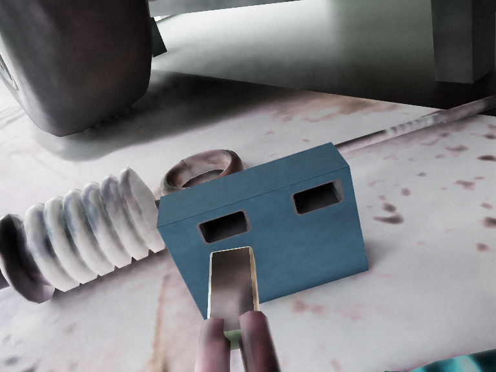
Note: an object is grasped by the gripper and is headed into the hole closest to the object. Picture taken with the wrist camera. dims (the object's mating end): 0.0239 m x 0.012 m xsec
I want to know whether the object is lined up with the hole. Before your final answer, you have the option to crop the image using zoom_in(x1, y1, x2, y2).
zoom_in(120, 132, 360, 372)
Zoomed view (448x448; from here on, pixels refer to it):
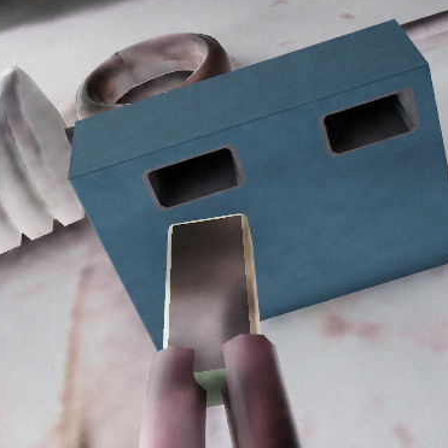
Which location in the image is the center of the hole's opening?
[195, 178]
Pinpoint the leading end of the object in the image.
[207, 231]
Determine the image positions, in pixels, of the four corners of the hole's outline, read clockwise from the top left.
[145, 173], [229, 146], [243, 183], [162, 209]
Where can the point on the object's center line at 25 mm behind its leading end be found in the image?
[216, 297]
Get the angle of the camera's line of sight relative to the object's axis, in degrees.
42
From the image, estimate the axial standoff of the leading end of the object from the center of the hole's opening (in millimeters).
28
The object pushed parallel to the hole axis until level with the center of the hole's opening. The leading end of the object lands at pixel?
[199, 174]
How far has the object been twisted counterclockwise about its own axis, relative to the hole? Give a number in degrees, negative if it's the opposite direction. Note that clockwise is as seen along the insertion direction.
-7
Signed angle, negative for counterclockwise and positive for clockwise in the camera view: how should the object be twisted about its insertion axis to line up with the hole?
-7°
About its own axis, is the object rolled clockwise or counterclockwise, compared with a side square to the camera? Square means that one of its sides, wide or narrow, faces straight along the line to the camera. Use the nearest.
Counterclockwise
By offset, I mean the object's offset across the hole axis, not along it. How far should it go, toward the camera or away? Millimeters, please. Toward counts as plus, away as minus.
-1 mm
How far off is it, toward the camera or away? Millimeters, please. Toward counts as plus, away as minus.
+1 mm
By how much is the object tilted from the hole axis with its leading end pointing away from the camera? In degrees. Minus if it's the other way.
-2
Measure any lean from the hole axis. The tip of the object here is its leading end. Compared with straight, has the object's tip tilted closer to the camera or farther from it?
Closer to the camera.
